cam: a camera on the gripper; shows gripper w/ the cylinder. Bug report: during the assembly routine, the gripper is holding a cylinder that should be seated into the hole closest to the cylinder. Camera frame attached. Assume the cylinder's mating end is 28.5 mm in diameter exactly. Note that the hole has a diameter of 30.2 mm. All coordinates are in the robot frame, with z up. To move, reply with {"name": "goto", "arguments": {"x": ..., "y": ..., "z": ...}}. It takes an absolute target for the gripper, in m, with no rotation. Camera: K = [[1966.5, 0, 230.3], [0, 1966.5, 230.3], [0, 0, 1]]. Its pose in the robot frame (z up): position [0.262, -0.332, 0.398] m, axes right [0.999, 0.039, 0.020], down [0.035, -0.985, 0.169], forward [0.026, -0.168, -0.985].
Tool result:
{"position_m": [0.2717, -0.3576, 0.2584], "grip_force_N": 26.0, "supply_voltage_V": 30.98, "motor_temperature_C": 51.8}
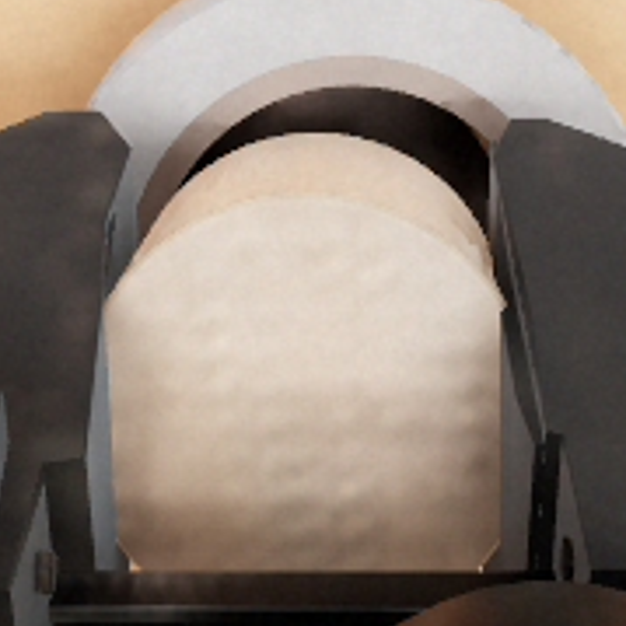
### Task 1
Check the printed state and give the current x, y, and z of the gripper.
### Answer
[0.2717, -0.3576, 0.2584]

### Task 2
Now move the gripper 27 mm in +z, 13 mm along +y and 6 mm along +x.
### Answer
{"name": "goto", "arguments": {"x": 0.2777, "y": -0.3446, "z": 0.2854}}
